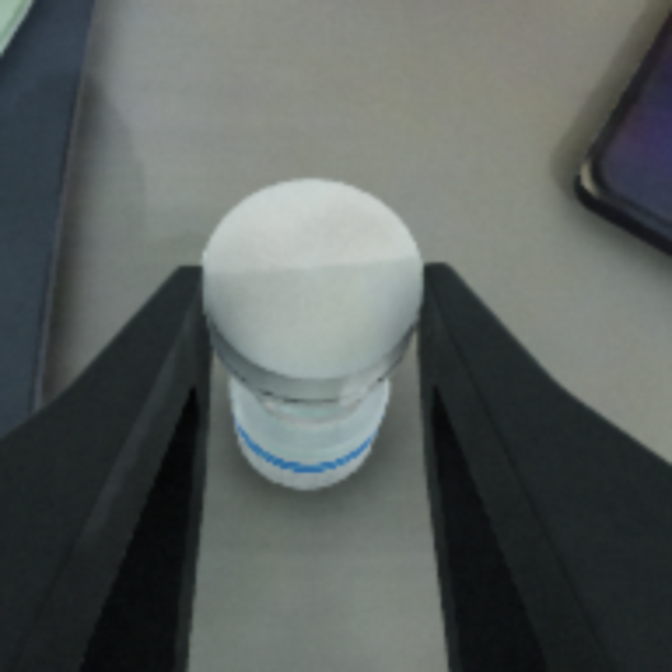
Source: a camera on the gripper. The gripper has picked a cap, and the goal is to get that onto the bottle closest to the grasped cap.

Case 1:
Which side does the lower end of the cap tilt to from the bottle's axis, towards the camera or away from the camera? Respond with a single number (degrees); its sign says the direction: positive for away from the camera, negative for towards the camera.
2

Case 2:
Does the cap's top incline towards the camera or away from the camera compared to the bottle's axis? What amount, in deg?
Towards, 2 deg

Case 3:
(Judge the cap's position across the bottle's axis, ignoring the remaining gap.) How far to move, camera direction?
5.7 mm away from the camera.

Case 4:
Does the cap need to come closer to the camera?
No.
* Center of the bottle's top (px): (311, 367)
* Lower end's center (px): (310, 309)
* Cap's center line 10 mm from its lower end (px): (312, 280)
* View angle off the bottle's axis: 19 deg
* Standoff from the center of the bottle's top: 39.2 mm
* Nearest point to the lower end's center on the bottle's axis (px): (318, 271)
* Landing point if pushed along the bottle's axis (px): (305, 397)
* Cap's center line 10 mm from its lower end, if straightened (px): (312, 277)
